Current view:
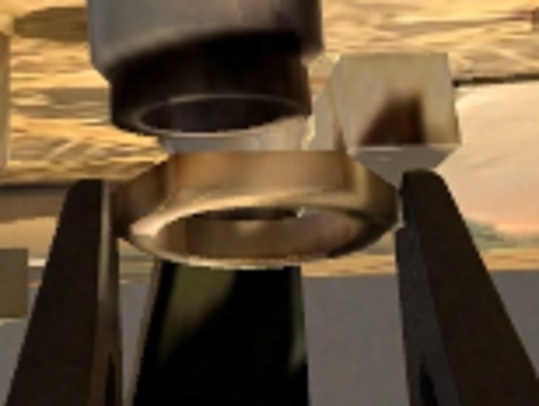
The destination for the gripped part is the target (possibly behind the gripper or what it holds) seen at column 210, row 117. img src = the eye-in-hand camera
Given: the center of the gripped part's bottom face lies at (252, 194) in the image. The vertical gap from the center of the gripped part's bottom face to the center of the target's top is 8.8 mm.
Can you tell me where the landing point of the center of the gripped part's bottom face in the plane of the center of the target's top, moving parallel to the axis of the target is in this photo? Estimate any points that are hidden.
(245, 105)
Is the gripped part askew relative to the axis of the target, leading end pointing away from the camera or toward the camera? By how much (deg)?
away, 7°
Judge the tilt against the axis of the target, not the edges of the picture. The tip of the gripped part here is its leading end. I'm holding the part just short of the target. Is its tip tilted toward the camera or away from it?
Away from the camera.
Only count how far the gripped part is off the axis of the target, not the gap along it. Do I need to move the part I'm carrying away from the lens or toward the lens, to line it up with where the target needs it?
I need to move it away from the lens.
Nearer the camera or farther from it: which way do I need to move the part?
Farther from it.
